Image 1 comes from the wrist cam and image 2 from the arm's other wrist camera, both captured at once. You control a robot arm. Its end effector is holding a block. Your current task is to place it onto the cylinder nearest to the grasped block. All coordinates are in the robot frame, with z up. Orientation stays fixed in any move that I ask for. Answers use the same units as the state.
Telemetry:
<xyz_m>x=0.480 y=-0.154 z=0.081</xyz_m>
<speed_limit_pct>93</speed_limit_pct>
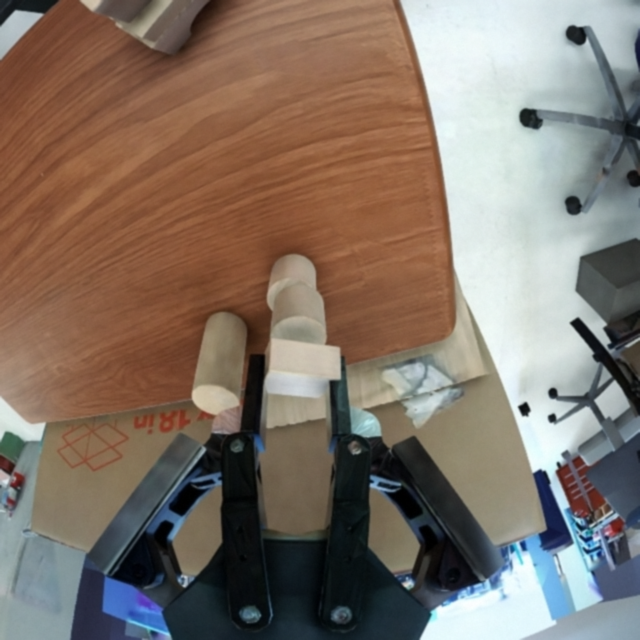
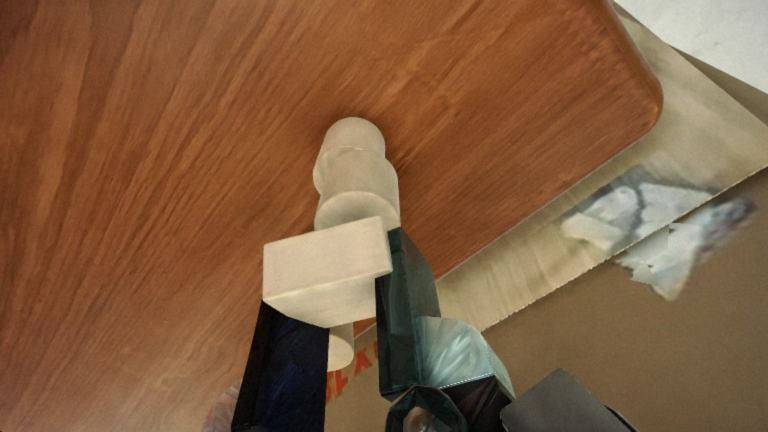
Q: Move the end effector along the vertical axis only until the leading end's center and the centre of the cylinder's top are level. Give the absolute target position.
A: x=0.480 y=-0.154 z=0.063
